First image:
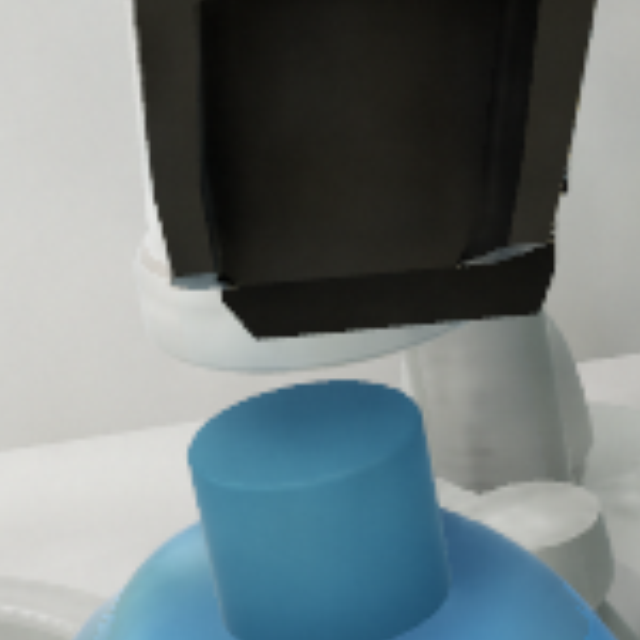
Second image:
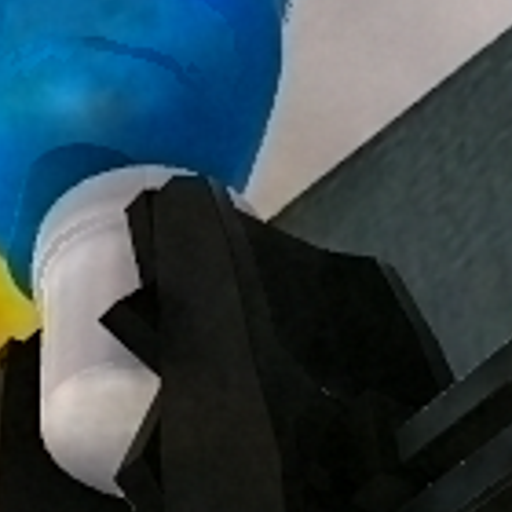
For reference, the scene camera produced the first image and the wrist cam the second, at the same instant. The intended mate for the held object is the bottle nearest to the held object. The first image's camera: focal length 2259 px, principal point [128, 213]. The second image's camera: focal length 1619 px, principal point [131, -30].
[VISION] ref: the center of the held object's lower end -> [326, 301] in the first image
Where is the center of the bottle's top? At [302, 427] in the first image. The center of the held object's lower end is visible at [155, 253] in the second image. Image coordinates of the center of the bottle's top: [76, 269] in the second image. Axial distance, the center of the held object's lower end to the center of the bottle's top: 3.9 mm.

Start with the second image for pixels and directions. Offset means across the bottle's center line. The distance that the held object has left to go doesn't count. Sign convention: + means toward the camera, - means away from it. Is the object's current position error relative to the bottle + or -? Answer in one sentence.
The error is +.
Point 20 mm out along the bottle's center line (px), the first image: [245, 135]
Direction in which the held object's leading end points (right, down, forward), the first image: [0.19, 0.93, 0.30]
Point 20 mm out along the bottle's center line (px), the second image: [53, 413]
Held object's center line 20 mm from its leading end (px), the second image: [143, 402]
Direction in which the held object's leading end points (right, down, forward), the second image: [0.07, -0.55, 0.83]
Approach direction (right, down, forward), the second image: [0.08, -0.56, 0.82]
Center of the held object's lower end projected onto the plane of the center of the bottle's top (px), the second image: [158, 227]
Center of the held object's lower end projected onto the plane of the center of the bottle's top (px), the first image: [336, 354]

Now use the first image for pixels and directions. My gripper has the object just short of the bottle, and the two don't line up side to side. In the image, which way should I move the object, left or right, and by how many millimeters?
Left, 3 mm

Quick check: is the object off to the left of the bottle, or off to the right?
It's off to the right.
